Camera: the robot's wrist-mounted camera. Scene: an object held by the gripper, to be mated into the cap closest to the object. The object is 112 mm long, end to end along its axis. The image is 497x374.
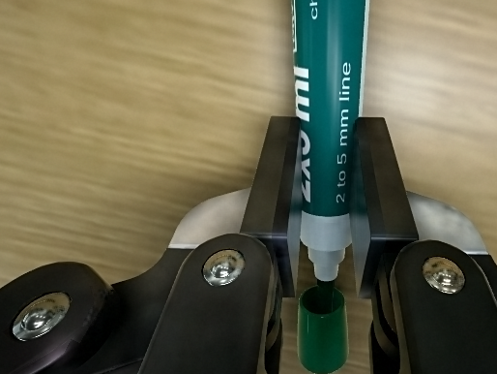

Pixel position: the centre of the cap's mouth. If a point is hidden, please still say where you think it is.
[321, 299]
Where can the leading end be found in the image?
[328, 289]
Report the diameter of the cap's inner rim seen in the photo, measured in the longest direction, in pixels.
40
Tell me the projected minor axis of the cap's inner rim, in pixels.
28
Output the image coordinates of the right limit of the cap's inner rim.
[342, 298]
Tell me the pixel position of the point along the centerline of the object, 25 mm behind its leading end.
[330, 220]
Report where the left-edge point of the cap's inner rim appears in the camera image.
[301, 299]
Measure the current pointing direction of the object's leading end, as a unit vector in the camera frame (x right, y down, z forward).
[-0.01, 0.94, 0.35]
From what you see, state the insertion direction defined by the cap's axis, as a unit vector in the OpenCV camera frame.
[0.02, 0.94, 0.33]
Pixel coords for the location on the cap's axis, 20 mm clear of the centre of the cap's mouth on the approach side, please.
[320, 247]
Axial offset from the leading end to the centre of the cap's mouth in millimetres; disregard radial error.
5 mm
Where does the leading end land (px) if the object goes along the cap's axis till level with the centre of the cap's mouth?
[329, 302]
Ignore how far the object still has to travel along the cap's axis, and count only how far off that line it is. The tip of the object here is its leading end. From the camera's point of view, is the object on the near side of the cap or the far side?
The near side.
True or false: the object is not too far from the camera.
True
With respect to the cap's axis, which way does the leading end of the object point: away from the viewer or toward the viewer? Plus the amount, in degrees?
1 degree away
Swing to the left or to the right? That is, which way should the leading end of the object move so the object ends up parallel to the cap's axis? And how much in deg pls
1 degree right
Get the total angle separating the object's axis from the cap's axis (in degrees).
2
